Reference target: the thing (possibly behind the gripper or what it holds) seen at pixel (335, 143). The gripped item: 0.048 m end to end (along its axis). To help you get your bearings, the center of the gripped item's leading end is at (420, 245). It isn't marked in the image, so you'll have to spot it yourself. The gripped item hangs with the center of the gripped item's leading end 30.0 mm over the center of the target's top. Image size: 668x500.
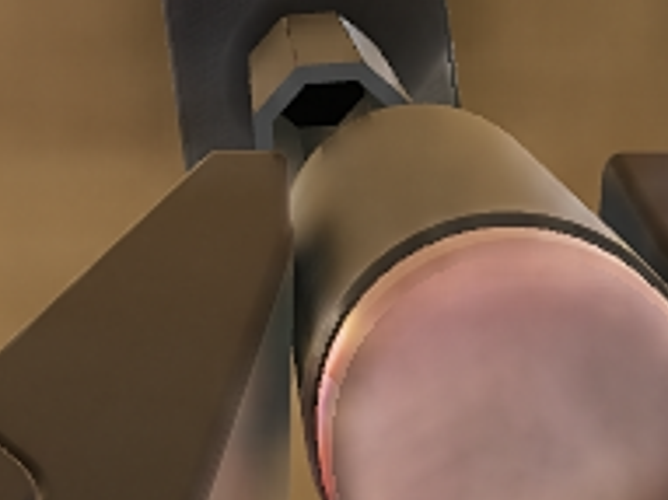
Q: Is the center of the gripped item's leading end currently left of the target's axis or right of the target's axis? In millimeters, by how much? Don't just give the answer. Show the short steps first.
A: Leading end at (420, 245), target at (335, 143)
Gap along the axis ≈ 30.0 mm
Pushed straight on, it lands at (384, 162)
Its miss has a component of 48.7 px right
Scale that way ≈ 13.35 px/mm
Offset = 48.7 / 13.35 = 3.6 mm
Final answer: Right, 3.6 mm
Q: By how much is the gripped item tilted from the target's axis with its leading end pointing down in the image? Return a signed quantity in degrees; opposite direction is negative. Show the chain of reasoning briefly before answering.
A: Leading end at (420, 245)
30 mm back along its center line: (475, 351)
If it were straight, that would be at (481, 381)
The difference has a component of 30.4 px up in the image
At about 21.77 px/mm, that's 30.4 / 21.77 = 1.4 mm
Its back end leans asin(1.4 / 30) = 3° that way, so its leading end points down in the image
Final answer: +3
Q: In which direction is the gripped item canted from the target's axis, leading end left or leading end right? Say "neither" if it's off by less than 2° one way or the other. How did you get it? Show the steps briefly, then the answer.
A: Leading end at (420, 245)
30 mm back along its center line: (475, 351)
If it were straight, that would be at (481, 381)
The difference has a component of 6.0 px left
At about 21.89 px/mm, that's 6.0 / 21.89 = 0.3 mm
Its back end leans asin(0.3 / 30) = 1° that way, so its leading end points right
Final answer: neither
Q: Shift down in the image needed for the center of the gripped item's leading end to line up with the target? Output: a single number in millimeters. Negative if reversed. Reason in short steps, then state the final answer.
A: Leading end at (420, 245), target at (335, 143)
Gap along the axis ≈ 30.0 mm
Pushed straight on, it lands at (384, 162)
Its miss has a component of 18.9 px down in the image
Scale that way ≈ 13.3 px/mm
Offset = 18.9 / 13.3 = 1.4 mm
Final answer: -1.4
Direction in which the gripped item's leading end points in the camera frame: [0.00, 0.02, 1.00]
